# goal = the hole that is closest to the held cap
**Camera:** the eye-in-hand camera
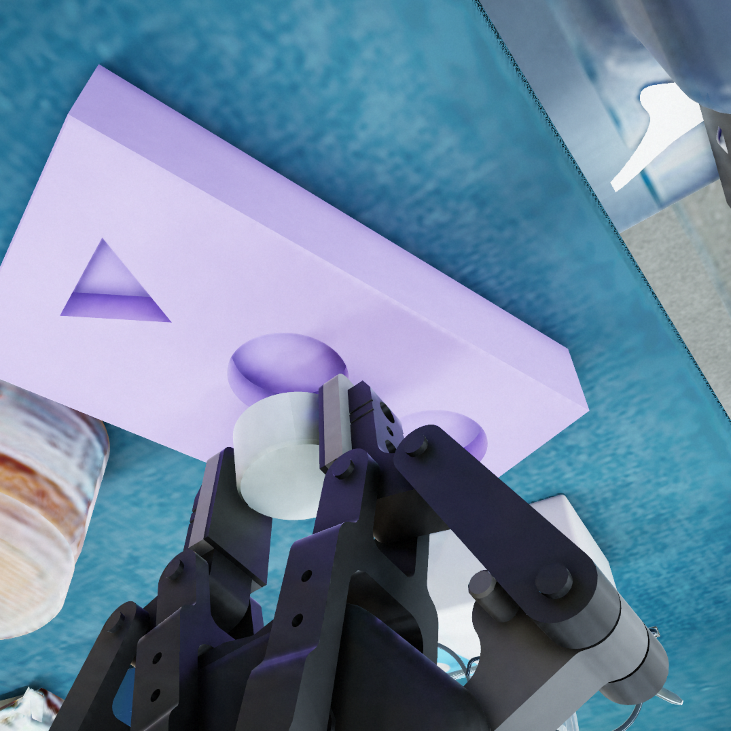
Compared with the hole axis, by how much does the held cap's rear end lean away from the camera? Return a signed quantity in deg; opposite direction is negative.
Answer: -1

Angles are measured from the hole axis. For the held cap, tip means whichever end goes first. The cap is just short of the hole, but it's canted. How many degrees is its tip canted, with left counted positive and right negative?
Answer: +9°

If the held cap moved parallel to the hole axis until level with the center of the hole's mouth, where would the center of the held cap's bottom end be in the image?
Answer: x=296, y=383

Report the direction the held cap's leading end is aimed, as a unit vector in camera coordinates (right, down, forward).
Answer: [-0.15, -0.68, 0.72]

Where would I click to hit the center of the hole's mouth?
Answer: x=288, y=378

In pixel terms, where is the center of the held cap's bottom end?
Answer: x=293, y=434

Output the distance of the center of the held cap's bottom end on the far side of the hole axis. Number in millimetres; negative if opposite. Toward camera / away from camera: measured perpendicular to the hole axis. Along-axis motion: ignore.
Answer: +2.0

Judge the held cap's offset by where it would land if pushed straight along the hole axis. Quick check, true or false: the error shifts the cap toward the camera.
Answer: False

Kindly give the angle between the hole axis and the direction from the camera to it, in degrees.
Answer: 44

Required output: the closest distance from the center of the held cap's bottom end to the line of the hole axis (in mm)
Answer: 3.3

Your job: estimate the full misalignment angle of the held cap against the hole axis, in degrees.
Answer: 9
